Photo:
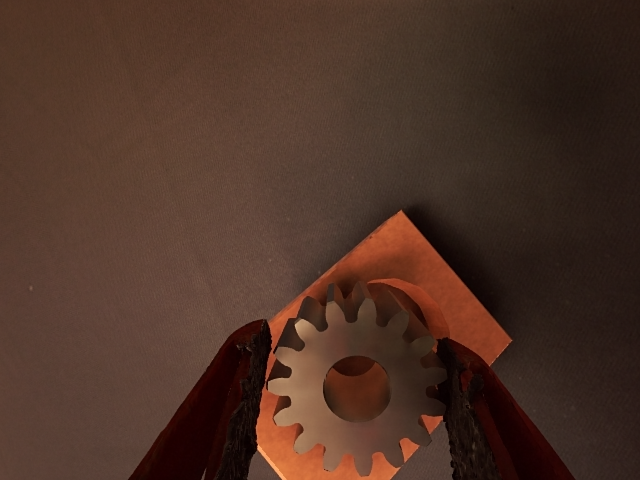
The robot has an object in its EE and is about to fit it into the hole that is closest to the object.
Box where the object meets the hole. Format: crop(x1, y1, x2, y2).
crop(130, 100, 510, 480)
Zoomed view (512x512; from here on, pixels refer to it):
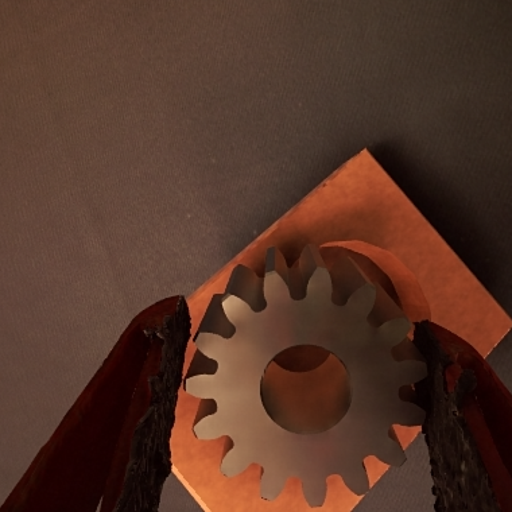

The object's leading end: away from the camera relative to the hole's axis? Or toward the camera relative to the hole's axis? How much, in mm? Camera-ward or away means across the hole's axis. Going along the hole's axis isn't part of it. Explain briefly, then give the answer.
Leading end at [299, 338], hole at [353, 326]
Gap along the axis ≈ 11.4 mm
Pushed straight in, it lands at [286, 333]
Its miss has a component of 64.4 px toward the camera
Scale that way ≈ 3.91 px/mm
Offset = 64.4 / 3.91 = 16.5 mm
Answer: Toward, 16.5 mm

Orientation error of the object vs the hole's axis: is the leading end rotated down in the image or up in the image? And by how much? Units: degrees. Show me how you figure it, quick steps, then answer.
Leading end at [299, 338]
20 mm back along its center line: [304, 376]
If it were straight, that would be at [328, 347]
The difference has a component of 34.5 px down in the image
At about 5.74 px/mm, that's 34.5 / 5.74 = 6.0 mm
Its tail end leans asin(6.0 / 20) = 17° that way, so its leading end points up in the image
Answer: Up, 17 degrees

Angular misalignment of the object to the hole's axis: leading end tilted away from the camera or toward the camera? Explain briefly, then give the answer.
Leading end at [299, 338]
20 mm back along its center line: [304, 376]
If it were straight, that would be at [328, 347]
The difference has a component of 16.3 px toward the camera
At about 5.29 px/mm, that's 16.3 / 5.29 = 3.1 mm
Its tail end leans asin(3.1 / 20) = 9° that way, so its leading end points away from the camera
Answer: Away
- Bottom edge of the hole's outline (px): [337, 417]
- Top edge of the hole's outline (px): [366, 242]
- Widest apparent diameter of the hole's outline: 178 px
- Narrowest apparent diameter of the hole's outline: 161 px
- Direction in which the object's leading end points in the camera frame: [0.04, -0.06, 1.00]
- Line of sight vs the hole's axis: 22 degrees
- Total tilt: 20 degrees
